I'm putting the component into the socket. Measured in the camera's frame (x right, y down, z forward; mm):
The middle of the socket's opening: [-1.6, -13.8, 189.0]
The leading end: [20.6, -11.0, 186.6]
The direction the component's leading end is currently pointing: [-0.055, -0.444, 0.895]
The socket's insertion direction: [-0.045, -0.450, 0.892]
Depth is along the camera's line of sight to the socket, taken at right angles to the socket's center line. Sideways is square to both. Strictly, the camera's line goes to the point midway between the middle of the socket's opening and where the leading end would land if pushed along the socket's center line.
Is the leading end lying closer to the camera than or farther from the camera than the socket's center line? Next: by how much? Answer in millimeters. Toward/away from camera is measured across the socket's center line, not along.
6 mm farther
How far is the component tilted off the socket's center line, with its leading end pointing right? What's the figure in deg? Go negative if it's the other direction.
-1
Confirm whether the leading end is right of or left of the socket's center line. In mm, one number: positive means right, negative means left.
21
